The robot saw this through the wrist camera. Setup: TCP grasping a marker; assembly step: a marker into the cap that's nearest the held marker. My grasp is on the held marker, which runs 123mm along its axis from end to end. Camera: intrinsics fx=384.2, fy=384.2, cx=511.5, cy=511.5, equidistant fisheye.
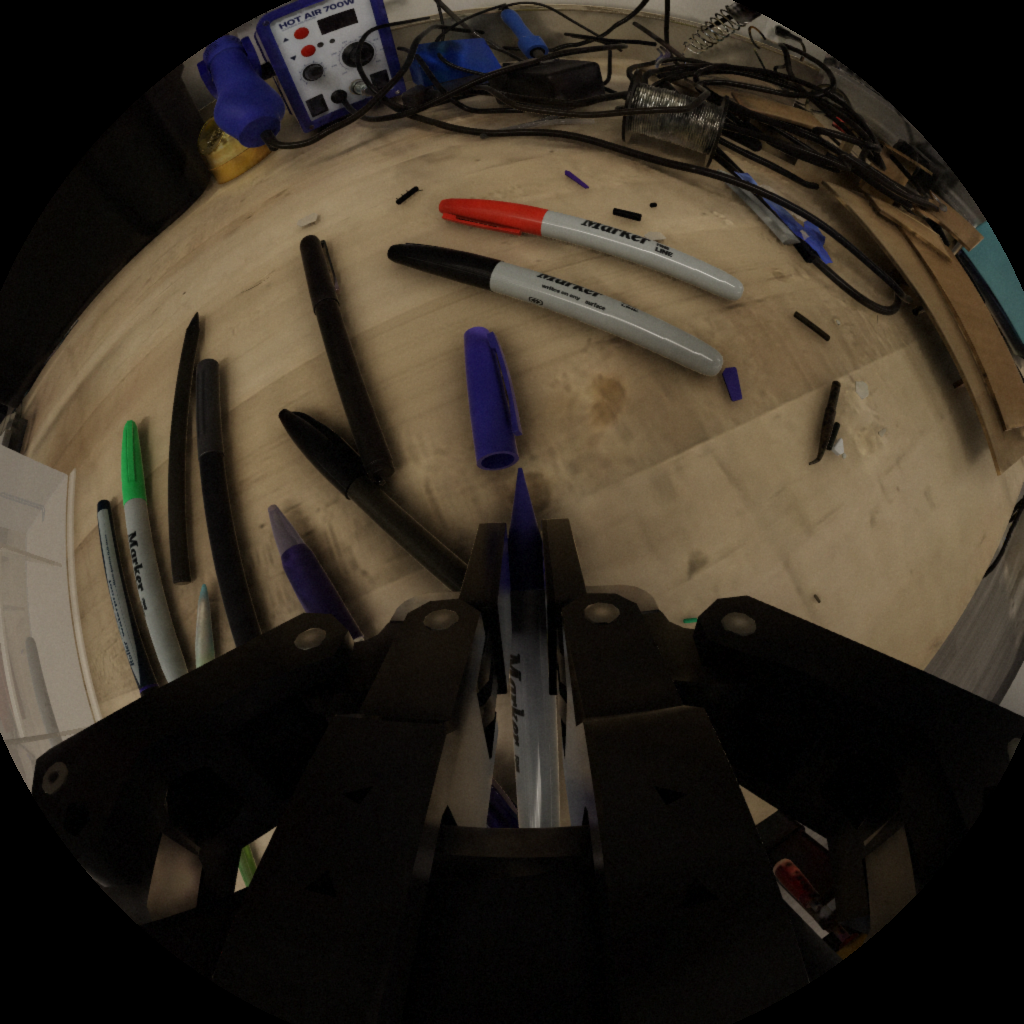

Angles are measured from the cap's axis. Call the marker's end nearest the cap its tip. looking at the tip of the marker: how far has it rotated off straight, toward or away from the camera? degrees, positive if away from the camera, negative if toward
-2°
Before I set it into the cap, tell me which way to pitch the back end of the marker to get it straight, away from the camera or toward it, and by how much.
Toward the camera by 2°
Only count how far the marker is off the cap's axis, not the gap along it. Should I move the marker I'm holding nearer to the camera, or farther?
I should move it farther.
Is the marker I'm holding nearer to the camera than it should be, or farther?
It's nearer than it should be.
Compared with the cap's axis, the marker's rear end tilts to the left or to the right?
left
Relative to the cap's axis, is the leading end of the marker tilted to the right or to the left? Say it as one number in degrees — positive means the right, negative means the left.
7
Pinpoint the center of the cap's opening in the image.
[497, 461]
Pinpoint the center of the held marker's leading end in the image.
[520, 467]
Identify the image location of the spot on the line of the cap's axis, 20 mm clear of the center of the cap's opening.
[509, 530]
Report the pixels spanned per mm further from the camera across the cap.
1.5
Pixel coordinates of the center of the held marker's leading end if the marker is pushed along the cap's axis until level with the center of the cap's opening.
[517, 452]
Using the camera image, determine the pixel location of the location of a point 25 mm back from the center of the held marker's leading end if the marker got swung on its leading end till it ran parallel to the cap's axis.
[537, 560]
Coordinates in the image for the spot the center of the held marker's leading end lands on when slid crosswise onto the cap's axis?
[500, 476]
